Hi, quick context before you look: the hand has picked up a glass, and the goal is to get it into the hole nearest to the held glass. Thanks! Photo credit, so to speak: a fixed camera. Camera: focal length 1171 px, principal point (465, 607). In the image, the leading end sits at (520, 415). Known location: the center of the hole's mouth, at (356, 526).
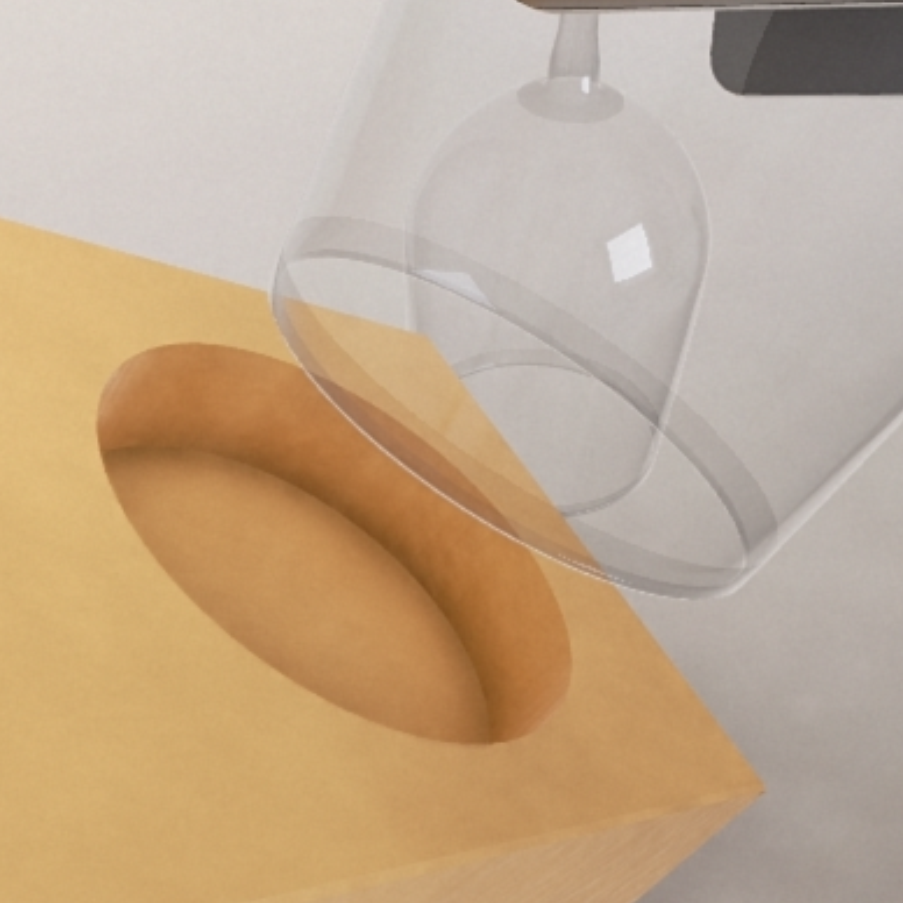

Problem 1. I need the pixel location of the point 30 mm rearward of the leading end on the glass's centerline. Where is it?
(711, 122)
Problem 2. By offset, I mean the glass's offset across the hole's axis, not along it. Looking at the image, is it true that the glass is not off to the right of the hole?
No
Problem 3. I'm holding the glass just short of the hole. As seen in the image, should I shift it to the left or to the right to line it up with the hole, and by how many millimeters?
To the left, 5.9 mm
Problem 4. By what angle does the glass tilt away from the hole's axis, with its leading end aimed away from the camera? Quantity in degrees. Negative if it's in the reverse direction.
-1
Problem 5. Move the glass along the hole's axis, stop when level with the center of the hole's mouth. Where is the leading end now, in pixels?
(402, 561)
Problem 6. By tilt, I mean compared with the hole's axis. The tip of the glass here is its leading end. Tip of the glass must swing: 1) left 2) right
1
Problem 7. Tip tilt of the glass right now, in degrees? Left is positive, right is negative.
-6°
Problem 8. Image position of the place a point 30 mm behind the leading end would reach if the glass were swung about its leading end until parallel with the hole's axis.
(738, 144)
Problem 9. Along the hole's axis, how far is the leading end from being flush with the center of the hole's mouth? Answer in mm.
20.2 mm
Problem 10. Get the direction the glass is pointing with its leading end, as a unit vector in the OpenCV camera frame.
[-0.50, 0.73, 0.47]
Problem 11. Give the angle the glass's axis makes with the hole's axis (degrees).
6°
